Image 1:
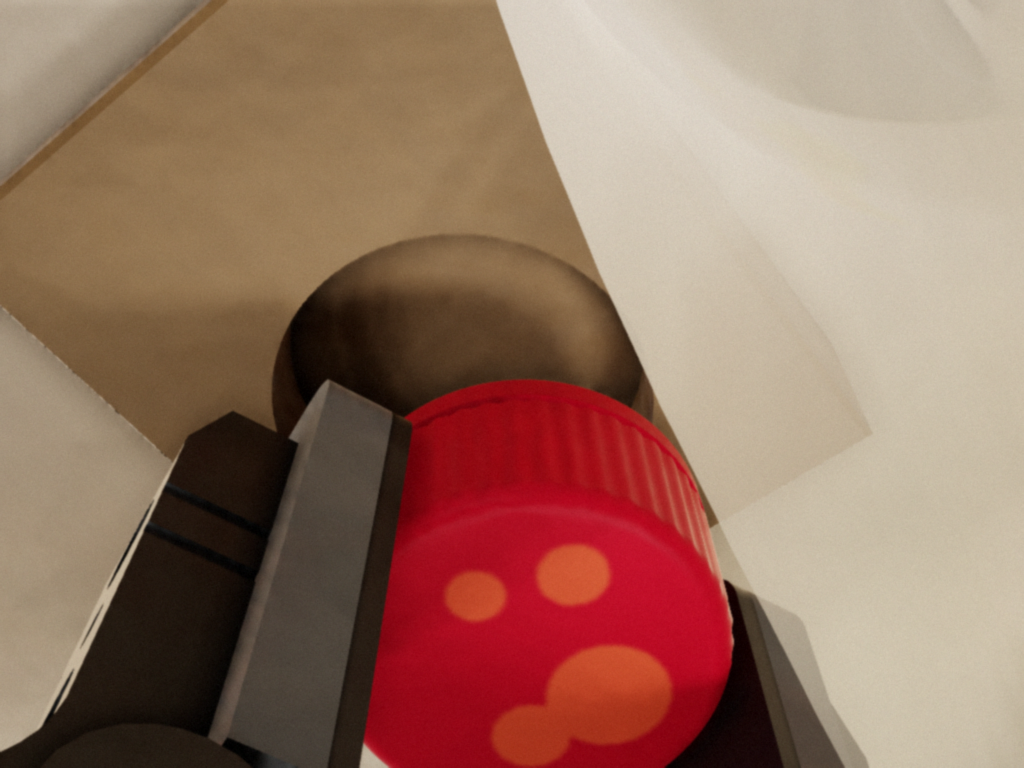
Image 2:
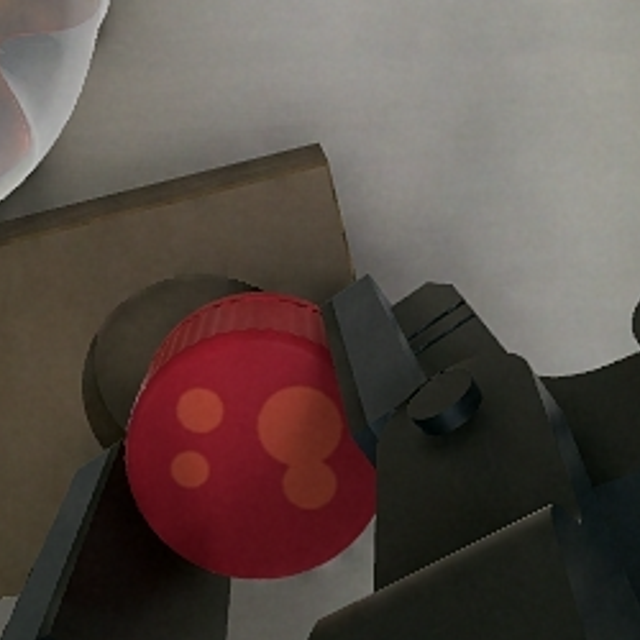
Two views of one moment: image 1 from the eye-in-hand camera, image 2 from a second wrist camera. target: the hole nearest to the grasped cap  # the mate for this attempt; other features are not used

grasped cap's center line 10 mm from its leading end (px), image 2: [258, 440]
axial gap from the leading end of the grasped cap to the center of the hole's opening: 9.6 mm
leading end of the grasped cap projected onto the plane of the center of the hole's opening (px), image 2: [261, 375]

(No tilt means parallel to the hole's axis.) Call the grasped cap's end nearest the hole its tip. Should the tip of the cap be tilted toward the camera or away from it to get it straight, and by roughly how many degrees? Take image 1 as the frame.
Toward the camera, 4°
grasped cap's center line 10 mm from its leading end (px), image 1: [526, 616]
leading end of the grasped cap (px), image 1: [522, 540]

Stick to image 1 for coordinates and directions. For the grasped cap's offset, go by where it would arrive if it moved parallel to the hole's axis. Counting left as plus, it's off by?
-5.4 mm
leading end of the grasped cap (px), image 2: [262, 405]
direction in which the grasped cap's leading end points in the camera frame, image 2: [0.03, -0.16, 0.99]

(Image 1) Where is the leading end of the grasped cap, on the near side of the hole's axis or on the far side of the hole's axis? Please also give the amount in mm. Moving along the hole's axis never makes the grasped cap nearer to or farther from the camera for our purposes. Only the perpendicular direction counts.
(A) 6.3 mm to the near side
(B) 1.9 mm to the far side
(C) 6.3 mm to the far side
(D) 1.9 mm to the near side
C

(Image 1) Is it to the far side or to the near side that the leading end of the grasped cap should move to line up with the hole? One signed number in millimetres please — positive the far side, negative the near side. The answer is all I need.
-6.3

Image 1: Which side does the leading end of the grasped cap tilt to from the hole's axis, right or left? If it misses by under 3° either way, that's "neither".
neither
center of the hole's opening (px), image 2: [202, 389]
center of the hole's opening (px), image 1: [462, 410]
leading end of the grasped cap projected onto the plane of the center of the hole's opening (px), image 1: [522, 473]
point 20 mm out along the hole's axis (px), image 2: [191, 464]
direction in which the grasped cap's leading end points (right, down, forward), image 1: [-0.02, -0.44, 0.90]
